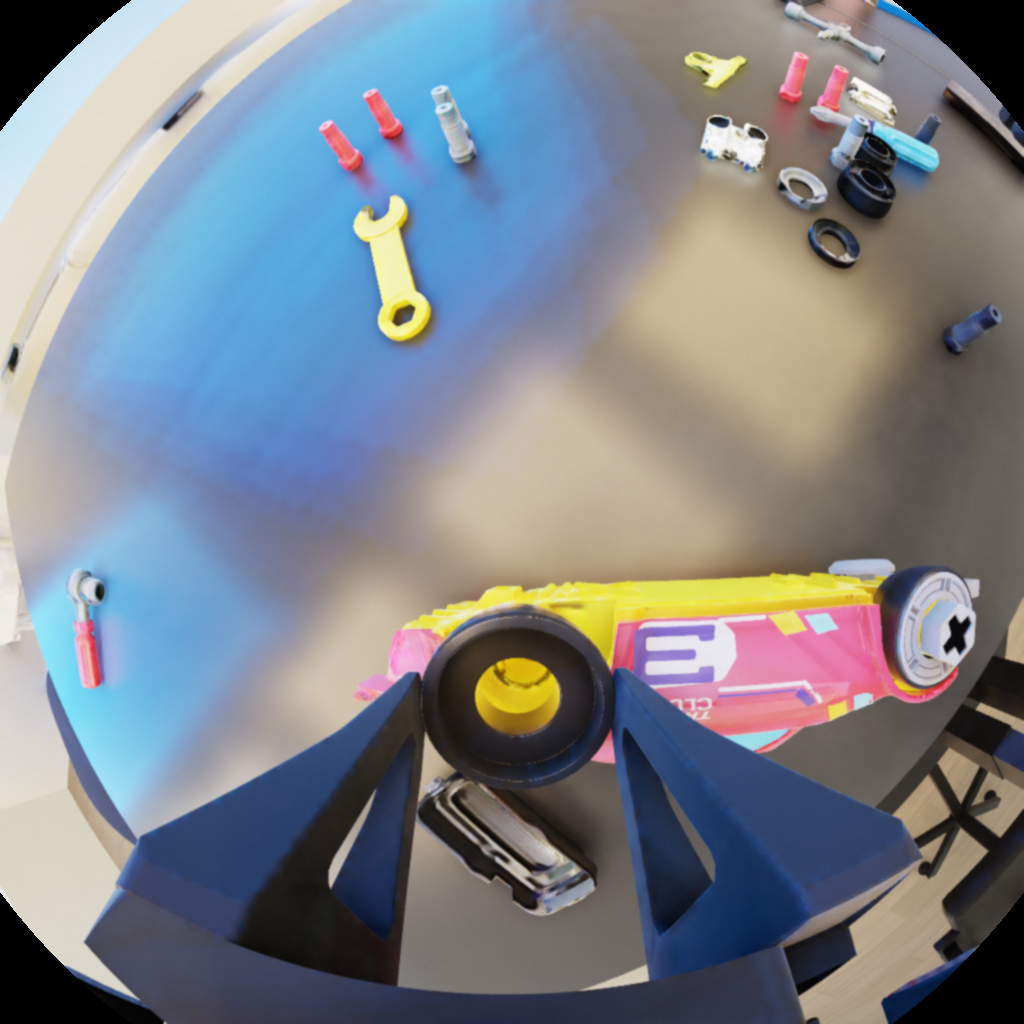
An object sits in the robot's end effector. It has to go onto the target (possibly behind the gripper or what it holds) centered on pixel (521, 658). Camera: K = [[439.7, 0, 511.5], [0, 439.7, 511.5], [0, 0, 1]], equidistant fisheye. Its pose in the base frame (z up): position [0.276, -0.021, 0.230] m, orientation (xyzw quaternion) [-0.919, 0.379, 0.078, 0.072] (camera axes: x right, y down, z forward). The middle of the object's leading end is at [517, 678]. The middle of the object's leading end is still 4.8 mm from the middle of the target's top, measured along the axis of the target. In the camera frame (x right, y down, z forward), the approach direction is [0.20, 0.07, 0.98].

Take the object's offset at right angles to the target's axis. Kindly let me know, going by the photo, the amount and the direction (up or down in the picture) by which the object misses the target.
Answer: Down, 4.8 mm
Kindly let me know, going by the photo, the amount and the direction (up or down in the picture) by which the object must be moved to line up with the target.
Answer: Up, 4.8 mm
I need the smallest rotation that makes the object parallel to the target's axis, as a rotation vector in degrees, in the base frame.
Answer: [-9, -7, 0]
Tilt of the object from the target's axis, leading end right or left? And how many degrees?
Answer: 11 degrees left
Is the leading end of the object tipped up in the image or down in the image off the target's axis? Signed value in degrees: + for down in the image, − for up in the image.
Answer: -1
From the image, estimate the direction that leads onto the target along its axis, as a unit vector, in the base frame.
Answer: [0.00, 0.00, -1.00]
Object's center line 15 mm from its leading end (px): [517, 697]
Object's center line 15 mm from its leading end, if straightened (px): [506, 696]
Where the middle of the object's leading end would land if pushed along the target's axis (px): [520, 674]
